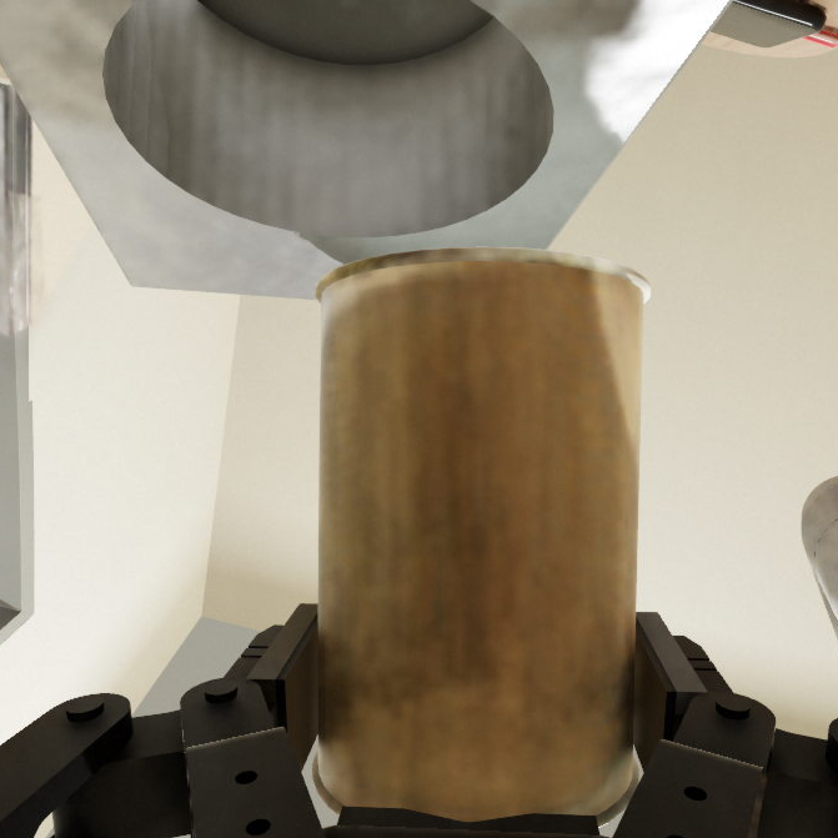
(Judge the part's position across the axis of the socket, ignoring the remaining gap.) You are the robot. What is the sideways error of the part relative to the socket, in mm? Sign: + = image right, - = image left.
+25.1 mm

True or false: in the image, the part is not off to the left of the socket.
True

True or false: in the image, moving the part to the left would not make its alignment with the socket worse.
True

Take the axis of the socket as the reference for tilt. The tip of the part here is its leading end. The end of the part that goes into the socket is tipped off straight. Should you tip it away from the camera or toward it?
away

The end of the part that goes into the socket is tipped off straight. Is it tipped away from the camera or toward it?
toward

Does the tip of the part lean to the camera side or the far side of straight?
It leans to the camera side, by 10°.

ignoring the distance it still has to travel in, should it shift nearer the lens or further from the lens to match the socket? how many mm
nearer the lens, 31.6 mm
